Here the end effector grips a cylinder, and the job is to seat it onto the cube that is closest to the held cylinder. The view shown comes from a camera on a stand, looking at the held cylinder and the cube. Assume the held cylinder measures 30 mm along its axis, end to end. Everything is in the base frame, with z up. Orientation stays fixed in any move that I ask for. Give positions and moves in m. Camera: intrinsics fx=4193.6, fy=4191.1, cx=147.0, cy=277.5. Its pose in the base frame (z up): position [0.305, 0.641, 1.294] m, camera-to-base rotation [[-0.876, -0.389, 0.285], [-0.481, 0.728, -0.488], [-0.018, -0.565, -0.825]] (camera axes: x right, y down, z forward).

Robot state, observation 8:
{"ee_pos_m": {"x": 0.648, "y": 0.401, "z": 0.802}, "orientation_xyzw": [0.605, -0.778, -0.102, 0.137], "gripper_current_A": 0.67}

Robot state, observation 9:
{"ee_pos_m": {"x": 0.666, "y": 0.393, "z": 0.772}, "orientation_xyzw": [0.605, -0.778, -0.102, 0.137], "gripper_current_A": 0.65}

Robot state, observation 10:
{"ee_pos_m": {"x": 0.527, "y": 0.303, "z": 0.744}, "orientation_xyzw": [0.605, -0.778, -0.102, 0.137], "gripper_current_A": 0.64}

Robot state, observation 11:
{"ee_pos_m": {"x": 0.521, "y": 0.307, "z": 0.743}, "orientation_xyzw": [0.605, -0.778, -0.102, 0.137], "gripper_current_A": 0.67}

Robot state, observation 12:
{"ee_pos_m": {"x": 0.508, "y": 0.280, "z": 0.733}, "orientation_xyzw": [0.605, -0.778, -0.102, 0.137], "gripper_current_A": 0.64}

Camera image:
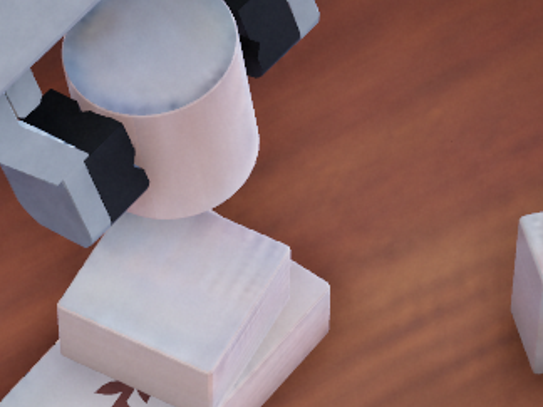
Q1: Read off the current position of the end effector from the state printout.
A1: {"x": 0.508, "y": 0.280, "z": 0.733}
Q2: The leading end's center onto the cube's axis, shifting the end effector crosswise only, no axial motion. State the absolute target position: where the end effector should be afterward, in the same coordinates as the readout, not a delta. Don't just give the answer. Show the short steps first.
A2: Now at {"x": 0.508, "y": 0.280, "z": 0.733}
Move by {"x": -0.007, "y": 0.014, "z": 0.000}
x: 0.508 - 0.007 = 0.501
y: 0.280 + 0.014 = 0.294
z: 0.733 + 0.000 = 0.733
=> {"x": 0.501, "y": 0.294, "z": 0.733}
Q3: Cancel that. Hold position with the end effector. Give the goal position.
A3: {"x": 0.508, "y": 0.280, "z": 0.733}
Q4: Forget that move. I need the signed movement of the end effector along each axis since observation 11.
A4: {"x": -0.013, "y": -0.027, "z": -0.010}
